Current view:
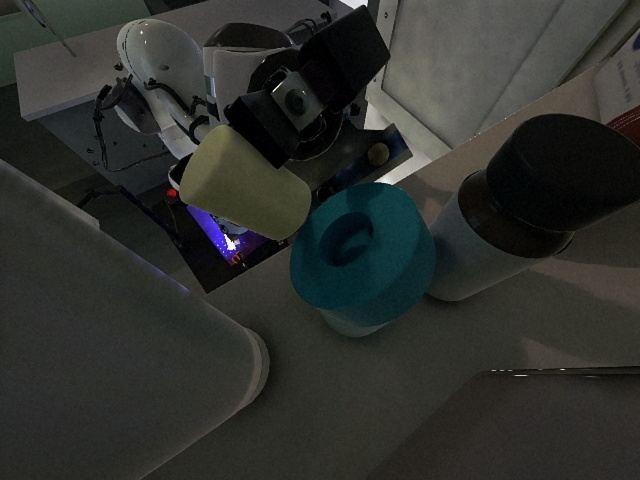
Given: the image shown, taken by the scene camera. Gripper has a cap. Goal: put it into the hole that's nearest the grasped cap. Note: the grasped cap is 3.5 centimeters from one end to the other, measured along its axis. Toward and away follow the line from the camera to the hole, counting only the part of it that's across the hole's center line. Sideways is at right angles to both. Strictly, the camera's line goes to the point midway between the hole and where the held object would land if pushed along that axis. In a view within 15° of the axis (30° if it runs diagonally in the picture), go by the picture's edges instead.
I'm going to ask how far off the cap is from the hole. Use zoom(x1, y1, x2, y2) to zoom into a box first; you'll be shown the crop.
zoom(120, 70, 400, 350)
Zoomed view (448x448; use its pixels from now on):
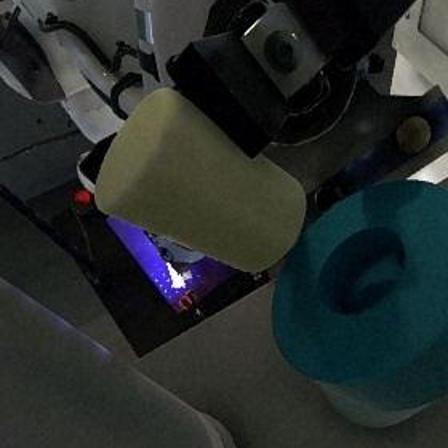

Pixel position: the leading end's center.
(269,225)

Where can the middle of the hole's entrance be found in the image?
(358,268)

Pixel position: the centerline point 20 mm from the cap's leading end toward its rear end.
(200,183)

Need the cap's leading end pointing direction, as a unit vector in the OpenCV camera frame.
[0.60, 0.34, 0.72]

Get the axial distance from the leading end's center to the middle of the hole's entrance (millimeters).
26.8

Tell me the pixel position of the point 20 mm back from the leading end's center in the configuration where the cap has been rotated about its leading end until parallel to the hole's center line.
(206,168)

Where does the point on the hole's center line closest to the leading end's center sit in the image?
(300,208)

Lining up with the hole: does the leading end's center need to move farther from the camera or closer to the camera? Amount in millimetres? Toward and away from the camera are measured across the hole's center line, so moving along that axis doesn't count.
4.9 mm closer

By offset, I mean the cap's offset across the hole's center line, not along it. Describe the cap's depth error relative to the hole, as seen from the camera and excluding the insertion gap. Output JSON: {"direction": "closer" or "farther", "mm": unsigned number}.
{"direction": "farther", "mm": 4.9}

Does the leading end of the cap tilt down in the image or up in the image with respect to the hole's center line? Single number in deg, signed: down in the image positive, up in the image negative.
-8.2

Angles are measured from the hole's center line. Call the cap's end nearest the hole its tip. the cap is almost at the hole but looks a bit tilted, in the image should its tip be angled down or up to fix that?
its tip should be angled down.

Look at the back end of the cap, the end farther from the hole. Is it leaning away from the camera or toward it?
Toward it

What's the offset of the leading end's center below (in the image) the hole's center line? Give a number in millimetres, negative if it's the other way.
8.0

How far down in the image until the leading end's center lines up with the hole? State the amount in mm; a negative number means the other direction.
-8.0
